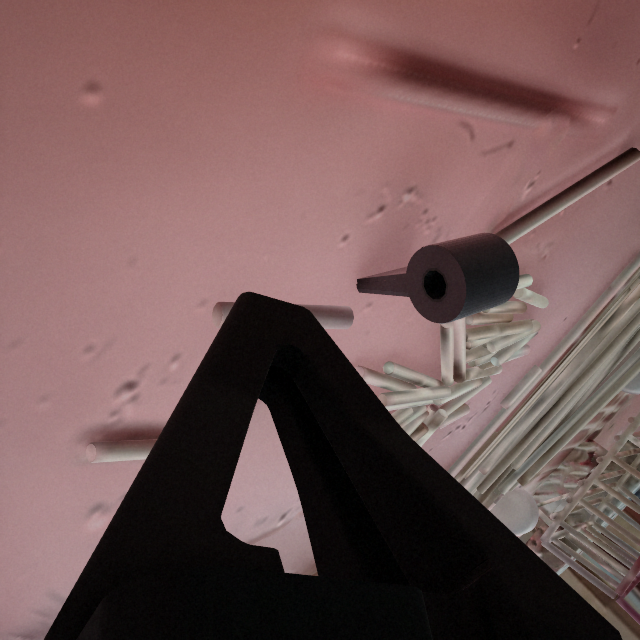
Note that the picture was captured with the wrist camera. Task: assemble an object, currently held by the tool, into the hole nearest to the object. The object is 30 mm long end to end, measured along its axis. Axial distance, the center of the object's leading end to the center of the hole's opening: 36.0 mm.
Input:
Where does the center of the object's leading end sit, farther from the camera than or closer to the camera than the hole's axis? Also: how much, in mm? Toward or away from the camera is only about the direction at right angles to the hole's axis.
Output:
closer, 7.5 mm
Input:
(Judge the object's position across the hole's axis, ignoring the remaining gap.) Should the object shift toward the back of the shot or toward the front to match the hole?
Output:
Toward the back
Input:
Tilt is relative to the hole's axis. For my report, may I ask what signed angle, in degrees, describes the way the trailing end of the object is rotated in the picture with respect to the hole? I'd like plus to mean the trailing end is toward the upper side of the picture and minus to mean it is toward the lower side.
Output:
+14°
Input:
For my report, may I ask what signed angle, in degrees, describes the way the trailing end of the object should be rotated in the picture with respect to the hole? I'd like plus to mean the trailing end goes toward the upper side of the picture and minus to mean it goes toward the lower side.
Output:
-14°
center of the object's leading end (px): (347, 317)
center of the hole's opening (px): (434, 285)
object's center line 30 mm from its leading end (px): (218, 314)
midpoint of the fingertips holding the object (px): (267, 315)
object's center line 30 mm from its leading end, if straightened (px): (225, 353)
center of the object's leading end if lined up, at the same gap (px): (325, 316)
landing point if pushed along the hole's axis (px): (458, 284)
